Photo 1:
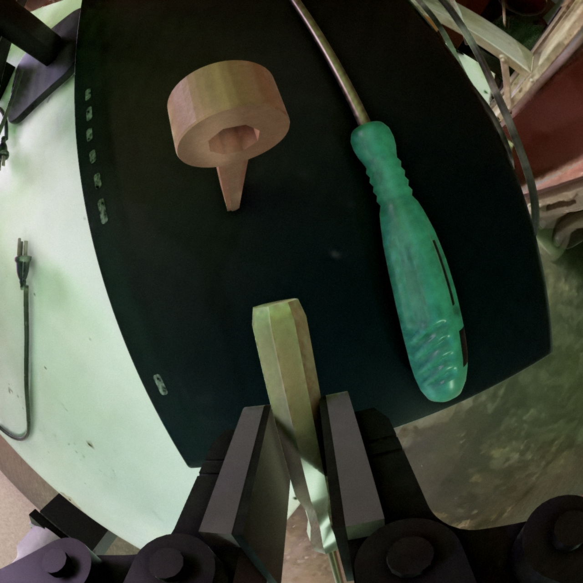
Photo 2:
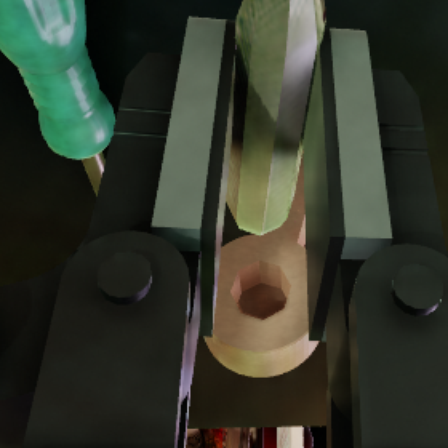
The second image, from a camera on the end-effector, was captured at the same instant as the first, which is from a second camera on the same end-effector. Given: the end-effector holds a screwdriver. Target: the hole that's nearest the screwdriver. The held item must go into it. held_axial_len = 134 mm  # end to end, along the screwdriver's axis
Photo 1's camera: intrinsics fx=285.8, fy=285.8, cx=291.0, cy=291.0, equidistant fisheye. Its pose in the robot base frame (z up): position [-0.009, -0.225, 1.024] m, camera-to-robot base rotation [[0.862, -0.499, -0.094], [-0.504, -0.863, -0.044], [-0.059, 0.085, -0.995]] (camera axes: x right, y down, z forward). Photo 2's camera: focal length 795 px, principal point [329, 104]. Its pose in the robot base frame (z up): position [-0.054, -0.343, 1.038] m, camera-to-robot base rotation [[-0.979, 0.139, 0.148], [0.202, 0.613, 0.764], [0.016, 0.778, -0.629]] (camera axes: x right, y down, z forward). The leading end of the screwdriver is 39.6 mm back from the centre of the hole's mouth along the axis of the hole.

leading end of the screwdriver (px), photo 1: [274, 303]
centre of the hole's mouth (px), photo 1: [234, 140]
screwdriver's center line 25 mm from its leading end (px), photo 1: [297, 410]
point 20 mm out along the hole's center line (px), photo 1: [256, 215]
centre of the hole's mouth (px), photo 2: [260, 289]
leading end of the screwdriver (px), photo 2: [258, 208]
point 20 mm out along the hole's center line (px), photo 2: [257, 244]
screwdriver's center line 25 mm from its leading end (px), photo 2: [267, 125]
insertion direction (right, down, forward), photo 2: [-0.03, 0.63, 0.78]
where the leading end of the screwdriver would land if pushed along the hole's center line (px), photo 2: [266, 305]
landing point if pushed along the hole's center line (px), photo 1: [225, 135]

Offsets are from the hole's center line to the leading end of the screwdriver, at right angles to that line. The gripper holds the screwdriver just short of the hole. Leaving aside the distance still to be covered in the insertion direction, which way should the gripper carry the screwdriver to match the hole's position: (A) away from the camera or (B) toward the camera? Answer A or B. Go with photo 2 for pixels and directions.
A

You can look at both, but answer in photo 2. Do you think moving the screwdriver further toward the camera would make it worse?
Yes

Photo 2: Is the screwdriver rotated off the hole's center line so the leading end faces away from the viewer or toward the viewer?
away

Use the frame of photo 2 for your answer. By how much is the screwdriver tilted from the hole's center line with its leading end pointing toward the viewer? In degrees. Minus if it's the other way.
-2.2

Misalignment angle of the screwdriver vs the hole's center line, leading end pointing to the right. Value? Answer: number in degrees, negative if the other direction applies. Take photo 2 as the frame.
-5.3

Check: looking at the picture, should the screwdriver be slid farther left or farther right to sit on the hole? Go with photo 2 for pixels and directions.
Farther left
